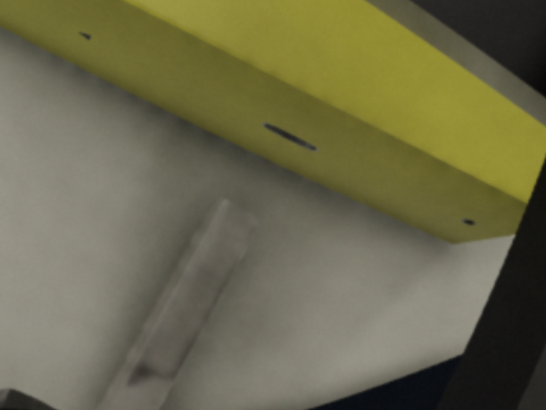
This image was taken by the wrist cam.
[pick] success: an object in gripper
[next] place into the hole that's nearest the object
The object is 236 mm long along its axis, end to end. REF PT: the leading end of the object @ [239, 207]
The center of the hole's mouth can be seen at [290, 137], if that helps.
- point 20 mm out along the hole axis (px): [257, 220]
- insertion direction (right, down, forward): [0.36, -0.84, 0.40]
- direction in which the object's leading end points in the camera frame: [0.46, -0.82, 0.35]
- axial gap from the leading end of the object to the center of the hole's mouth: 18 mm
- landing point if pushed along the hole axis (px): [269, 133]
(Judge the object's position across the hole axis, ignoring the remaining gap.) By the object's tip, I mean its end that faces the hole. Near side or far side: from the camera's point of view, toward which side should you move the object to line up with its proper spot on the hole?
Near side
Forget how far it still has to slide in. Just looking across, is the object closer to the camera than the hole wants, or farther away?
farther away
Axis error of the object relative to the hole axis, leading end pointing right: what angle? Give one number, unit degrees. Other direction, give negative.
6
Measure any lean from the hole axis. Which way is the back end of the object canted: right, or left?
It's canted left.
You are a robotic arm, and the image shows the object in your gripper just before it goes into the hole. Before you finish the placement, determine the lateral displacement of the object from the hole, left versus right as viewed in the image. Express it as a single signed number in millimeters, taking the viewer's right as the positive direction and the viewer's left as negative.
-5 mm
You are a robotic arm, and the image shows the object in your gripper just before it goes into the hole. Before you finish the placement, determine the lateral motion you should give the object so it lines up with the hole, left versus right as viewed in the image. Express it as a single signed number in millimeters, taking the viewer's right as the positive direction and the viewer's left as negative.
+5 mm
